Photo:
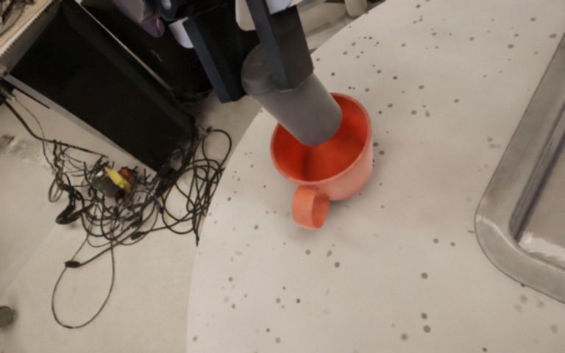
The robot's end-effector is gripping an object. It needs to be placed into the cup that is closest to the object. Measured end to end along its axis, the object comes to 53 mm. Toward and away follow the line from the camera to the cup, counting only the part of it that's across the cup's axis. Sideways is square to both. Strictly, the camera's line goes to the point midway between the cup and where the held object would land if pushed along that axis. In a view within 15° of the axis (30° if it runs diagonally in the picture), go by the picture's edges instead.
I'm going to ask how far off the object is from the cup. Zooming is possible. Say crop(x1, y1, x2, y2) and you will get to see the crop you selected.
crop(210, 40, 460, 290)
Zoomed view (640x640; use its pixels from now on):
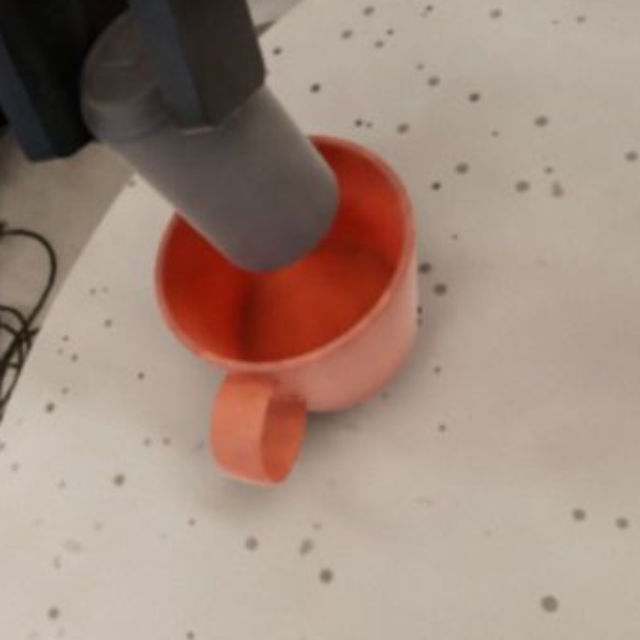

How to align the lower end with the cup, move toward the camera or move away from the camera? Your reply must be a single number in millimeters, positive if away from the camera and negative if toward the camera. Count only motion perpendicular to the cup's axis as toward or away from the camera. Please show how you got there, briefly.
Lower end at (281, 217), cup at (275, 246)
Gap along the axis ≈ 3.3 mm
Pushed straight in, it lands at (286, 225)
Its miss has a component of 11.9 px away from the camera
Scale that way ≈ 3.75 px/mm
Offset = 11.9 / 3.75 = 3.2 mm
So: -3.2

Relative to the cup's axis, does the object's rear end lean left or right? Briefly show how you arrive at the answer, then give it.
Lower end at (281, 217)
50 mm back along its center line: (143, 65)
If it were straight, that would be at (184, 51)
The difference has a component of 43.0 px left
At about 6.18 px/mm, that's 43.0 / 6.18 = 7.0 mm
Its rear end leans asin(7.0 / 50) = 8° that way, so its lower end points right
So: Left

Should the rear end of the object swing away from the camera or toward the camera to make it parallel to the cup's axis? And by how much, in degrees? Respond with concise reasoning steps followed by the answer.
If it were straight, the object would be seen about 38° from end-on
It's seen about 43° from end-on
Its rear end leans 43 - 38 = 5° away from the camera, so its lower end points toward the camera
So: Toward, 5°
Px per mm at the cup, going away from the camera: 3.8
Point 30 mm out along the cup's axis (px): (223, 162)
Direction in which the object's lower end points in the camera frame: [0.54, 0.39, 0.75]
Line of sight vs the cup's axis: 37°
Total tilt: 9°
